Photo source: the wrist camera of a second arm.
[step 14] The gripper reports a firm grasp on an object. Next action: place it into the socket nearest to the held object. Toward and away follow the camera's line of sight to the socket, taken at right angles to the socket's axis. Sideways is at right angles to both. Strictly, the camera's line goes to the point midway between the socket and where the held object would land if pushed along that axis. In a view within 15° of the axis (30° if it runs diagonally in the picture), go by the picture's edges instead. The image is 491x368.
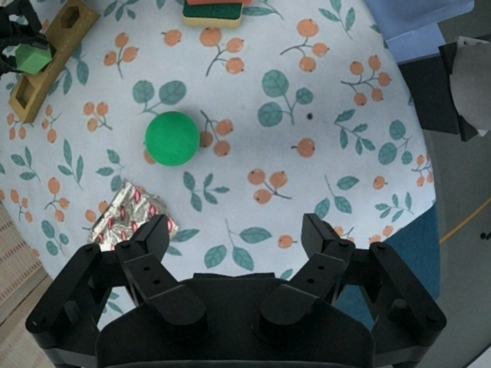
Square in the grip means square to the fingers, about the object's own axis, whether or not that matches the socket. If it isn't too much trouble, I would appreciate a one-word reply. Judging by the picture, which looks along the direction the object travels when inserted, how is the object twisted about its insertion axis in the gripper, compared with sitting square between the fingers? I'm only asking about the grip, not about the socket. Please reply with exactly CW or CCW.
CW
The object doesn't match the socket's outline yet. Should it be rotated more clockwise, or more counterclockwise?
It should be rotated more counterclockwise.
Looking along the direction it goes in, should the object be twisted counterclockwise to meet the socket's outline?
Yes.
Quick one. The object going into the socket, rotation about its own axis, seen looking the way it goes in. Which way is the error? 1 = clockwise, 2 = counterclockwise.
1
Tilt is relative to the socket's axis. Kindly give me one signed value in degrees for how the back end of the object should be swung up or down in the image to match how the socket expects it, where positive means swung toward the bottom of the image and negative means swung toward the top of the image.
+8°
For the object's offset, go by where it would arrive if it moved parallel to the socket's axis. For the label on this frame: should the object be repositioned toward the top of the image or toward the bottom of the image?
Top
